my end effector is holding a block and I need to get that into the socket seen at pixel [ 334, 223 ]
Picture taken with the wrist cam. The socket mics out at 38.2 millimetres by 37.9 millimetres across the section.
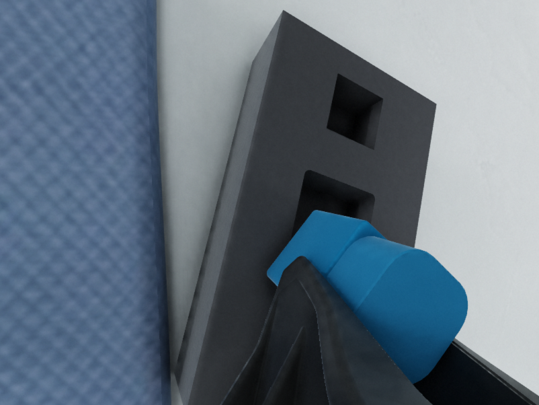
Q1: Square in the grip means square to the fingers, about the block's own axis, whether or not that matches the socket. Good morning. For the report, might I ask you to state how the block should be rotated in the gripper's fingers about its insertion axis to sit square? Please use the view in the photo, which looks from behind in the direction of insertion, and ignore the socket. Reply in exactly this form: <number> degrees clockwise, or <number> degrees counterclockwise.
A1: 15 degrees counterclockwise

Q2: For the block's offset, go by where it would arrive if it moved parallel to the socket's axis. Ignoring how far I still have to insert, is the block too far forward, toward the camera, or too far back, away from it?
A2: It's too far forward.

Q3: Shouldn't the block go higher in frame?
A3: Yes

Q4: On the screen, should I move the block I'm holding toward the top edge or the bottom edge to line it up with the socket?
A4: top

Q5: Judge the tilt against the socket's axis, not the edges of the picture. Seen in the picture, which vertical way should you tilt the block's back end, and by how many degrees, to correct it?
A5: Up, 10°

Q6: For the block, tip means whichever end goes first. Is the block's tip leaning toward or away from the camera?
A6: It's leaning away from the camera.

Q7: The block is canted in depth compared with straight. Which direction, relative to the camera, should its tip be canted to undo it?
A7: Toward the camera

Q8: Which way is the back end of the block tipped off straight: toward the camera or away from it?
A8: The back end is tipped toward the camera.

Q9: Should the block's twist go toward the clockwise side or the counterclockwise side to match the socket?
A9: counterclockwise

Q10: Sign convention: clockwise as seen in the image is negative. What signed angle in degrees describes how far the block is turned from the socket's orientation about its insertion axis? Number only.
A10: -23
